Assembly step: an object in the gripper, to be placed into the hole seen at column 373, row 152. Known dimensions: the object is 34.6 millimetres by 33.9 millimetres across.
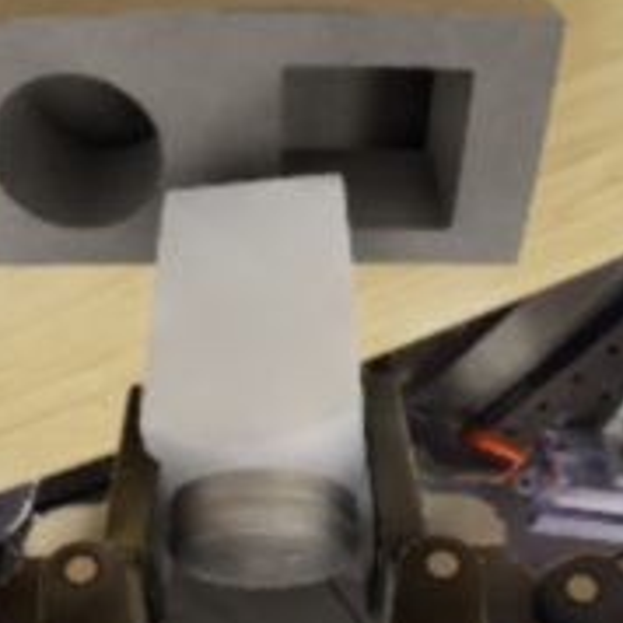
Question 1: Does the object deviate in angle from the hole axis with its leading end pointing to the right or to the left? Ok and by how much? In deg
1° right
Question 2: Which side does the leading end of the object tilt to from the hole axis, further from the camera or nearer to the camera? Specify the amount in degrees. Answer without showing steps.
11° nearer
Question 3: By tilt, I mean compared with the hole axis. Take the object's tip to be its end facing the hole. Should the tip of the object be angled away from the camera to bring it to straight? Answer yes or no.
yes
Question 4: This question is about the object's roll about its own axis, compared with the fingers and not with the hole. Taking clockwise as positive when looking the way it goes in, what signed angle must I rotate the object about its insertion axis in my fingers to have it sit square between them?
7°
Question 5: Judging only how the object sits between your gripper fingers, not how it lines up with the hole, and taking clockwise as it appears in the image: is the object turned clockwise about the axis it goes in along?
No
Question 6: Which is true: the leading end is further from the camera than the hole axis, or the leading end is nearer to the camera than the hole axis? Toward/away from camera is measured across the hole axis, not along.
Further
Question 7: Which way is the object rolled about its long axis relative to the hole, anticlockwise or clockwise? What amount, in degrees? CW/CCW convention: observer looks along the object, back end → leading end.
8° anticlockwise
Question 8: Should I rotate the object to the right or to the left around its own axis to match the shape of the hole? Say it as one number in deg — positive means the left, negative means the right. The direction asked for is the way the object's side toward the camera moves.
-8
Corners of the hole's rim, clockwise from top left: (280, 65), (475, 69), (451, 229), (280, 229)
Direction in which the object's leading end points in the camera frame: [0.02, -0.78, 0.63]
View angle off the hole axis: 31°
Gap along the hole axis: 9.4 mm
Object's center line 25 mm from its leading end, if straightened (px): (264, 324)
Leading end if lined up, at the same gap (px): (378, 177)
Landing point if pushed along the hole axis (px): (265, 214)
